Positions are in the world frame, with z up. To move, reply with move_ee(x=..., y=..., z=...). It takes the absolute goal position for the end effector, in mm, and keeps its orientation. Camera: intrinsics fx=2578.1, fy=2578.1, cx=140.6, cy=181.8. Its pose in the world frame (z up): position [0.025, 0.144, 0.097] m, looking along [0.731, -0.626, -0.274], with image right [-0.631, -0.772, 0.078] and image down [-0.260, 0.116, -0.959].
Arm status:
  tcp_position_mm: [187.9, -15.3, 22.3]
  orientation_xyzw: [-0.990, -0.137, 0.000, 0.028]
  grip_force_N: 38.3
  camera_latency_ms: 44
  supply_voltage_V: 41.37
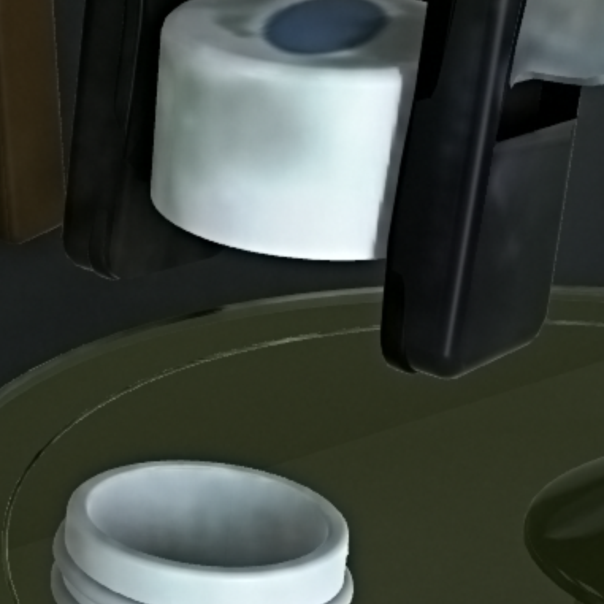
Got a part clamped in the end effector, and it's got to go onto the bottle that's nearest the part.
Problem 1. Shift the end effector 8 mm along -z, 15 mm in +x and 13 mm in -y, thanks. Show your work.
Now at [187.9, -15.3, 22.3]
Move by [15.0, -13.0, -8.0]
x: 187.9 + 15.0 = 202.9
y: -15.3 - 13.0 = -28.3
z: 22.3 - 8.0 = 14.3
Final answer: move_ee(x=202.9, y=-28.3, z=14.3)
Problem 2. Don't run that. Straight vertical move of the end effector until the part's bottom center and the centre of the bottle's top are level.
move_ee(x=187.9, y=-15.3, z=-4.9)
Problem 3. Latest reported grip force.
38.3 N
